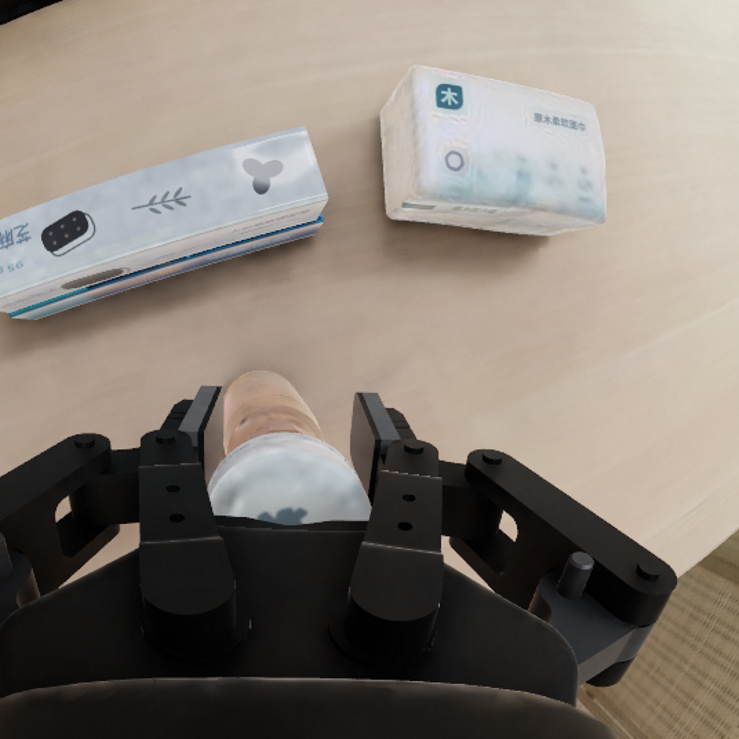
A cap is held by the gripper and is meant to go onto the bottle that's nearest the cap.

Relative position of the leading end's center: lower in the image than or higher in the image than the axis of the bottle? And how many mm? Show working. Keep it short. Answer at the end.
Leading end at (284, 509), bottle at (283, 472)
Gap along the axis ≈ 64.3 mm
Pushed straight on, it lands at (273, 452)
Its miss has a component of 20.6 px up in the image
Scale that way ≈ 2.5 px/mm
Offset = 20.6 / 2.5 = 8.2 mm
Answer: higher, 8.2 mm
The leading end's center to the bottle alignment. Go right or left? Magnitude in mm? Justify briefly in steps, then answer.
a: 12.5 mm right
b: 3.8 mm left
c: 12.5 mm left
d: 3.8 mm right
Leading end at (284, 509), bottle at (283, 472)
Gap along the axis ≈ 64.3 mm
Pushed straight on, it lands at (273, 452)
Its miss has a component of 9.9 px left
Scale that way ≈ 2.61 px/mm
Offset = 9.9 / 2.61 = 3.8 mm
Answer: d
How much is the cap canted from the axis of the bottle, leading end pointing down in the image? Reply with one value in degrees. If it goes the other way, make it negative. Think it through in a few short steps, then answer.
Leading end at (284, 509)
10 mm back along its center line: (285, 521)
If it were straight, that would be at (287, 522)
The difference has a component of 1.1 px up in the image
At about 3.83 px/mm, that's 1.1 / 3.83 = 0.3 mm
Its rear end leans asin(0.3 / 10) = 2° that way, so its leading end points down in the image
Answer: 2
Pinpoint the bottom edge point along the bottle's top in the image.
(283, 514)
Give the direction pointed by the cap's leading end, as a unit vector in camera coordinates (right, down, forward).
[-0.01, 0.05, 1.00]
